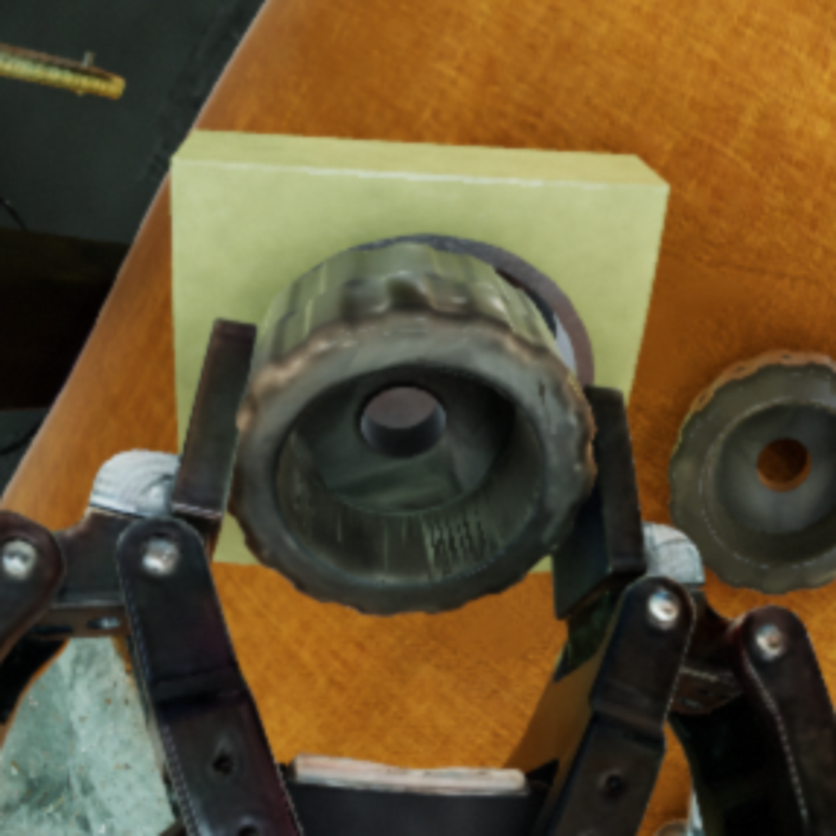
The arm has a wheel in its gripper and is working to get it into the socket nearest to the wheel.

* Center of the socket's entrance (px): [420, 398]
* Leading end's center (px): [399, 394]
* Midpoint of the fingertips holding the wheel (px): [408, 373]
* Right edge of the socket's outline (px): [576, 378]
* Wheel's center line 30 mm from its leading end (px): [411, 484]
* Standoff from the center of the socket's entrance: 11.6 mm
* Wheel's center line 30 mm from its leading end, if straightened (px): [407, 494]
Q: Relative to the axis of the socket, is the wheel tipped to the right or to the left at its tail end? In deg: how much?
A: Right, 1 deg
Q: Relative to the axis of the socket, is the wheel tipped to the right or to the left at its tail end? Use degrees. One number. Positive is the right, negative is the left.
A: 1
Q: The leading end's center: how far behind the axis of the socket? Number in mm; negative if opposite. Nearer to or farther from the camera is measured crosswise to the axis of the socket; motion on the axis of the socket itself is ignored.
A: -8.8
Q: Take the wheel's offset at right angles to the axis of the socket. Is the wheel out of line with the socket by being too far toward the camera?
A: Yes
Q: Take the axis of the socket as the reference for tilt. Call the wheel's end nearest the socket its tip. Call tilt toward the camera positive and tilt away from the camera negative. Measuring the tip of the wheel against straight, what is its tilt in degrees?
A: -4°
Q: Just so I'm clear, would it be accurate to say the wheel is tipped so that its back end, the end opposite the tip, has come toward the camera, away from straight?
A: Yes
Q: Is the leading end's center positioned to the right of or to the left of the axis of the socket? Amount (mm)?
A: Left, 3.9 mm
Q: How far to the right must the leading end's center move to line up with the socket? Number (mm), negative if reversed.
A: 3.9
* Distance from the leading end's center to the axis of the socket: 9.7 mm
